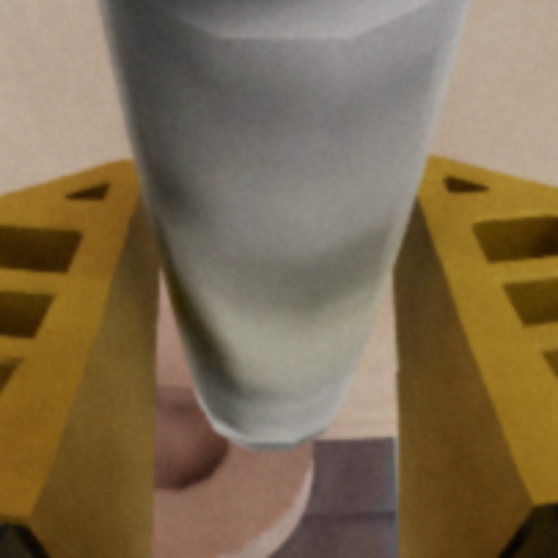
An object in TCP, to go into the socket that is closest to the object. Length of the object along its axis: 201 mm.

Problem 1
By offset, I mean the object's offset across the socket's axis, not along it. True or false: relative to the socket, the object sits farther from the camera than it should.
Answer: False

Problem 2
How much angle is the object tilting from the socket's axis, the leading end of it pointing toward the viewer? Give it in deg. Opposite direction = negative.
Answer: -10

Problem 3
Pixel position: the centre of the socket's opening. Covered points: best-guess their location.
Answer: [168, 436]

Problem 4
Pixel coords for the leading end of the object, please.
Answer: [271, 384]

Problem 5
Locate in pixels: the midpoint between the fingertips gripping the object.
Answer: [276, 182]

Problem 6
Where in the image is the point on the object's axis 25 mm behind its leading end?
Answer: [276, 343]

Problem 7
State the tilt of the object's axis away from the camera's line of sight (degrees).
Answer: 16

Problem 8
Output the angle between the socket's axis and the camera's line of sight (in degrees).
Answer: 23

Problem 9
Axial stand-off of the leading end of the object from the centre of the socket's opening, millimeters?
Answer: 36.8 mm

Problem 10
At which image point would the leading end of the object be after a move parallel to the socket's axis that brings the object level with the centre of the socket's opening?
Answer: [275, 450]

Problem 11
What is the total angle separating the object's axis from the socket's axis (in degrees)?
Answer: 10
